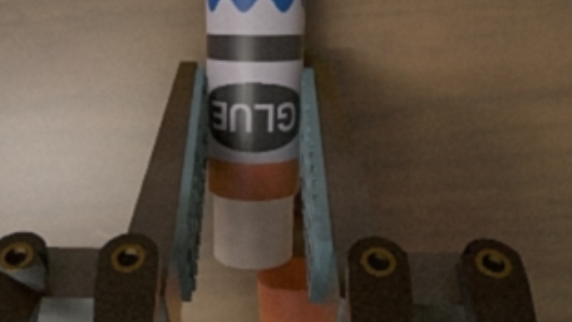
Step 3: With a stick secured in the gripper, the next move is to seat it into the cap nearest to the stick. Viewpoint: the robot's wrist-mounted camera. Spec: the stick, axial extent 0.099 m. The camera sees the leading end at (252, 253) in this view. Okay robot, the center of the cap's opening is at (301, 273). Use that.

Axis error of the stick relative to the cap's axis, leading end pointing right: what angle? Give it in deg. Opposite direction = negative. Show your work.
Leading end at (252, 253)
50 mm back along its center line: (254, 82)
If it were straight, that would be at (241, 82)
The difference has a component of 12.9 px right
At about 3.62 px/mm, that's 12.9 / 3.62 = 3.6 mm
Its rear end leans asin(3.6 / 50) = 4° that way, so its leading end points left
Final answer: -4

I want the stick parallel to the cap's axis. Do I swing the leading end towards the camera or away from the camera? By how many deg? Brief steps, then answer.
If it were straight, the stick would be seen about 69° from end-on
It's seen about 67° from end-on
Its rear end leans 69 - 67 = 2° towards the camera, so its leading end points away from the camera
Final answer: Towards, 2 degrees

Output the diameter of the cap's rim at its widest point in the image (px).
79 px

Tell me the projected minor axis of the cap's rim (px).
31 px

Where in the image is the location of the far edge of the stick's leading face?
(253, 238)

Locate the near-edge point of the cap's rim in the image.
(303, 290)

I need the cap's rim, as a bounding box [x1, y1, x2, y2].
[262, 258, 341, 290]

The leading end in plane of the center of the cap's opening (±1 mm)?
No

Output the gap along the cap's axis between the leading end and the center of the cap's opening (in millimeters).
7.2 mm

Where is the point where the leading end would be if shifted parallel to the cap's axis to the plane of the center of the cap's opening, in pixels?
(254, 276)
